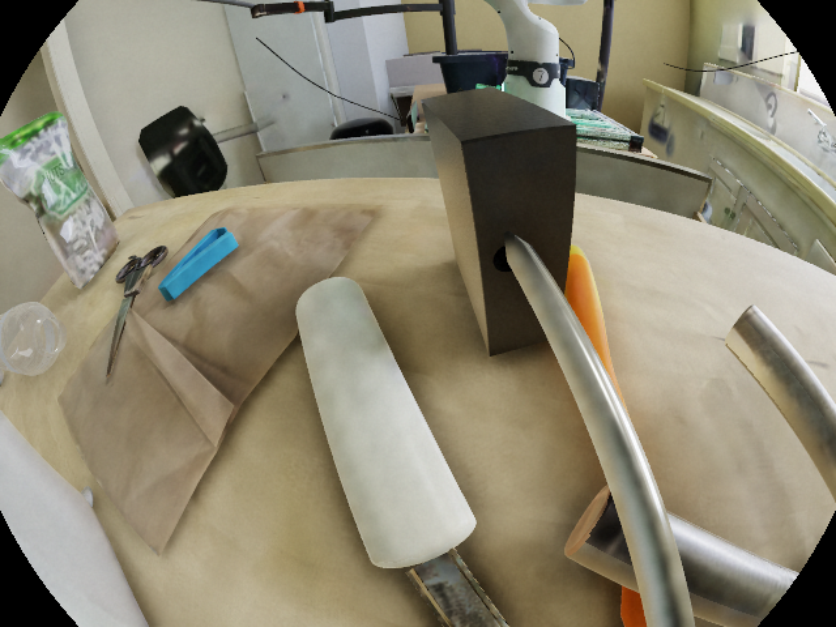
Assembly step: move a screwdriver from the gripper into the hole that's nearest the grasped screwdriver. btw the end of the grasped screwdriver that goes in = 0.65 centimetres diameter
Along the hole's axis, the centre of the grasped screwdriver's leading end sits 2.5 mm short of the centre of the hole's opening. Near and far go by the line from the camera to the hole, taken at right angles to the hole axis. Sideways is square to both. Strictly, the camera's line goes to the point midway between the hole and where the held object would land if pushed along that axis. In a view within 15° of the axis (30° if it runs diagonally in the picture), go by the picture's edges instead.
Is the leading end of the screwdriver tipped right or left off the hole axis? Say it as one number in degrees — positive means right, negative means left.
-1

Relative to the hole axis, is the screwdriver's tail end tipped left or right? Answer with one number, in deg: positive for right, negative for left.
1

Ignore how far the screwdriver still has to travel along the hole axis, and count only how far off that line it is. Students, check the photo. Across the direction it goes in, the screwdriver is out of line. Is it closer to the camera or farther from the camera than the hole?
Closer

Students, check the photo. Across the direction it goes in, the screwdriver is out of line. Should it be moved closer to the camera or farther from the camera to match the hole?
Farther
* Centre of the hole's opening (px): [510, 257]
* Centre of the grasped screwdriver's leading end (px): [507, 234]
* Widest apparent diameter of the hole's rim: 36 px
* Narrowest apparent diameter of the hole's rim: 26 px
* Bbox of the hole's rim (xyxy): [493, 243, 526, 271]
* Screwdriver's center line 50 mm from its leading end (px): [616, 439]
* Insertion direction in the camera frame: [-0.13, -0.72, 0.68]
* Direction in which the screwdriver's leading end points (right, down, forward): [-0.15, -0.72, 0.67]
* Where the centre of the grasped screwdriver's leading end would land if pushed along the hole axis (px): [504, 229]
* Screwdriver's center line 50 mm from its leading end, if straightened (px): [612, 441]
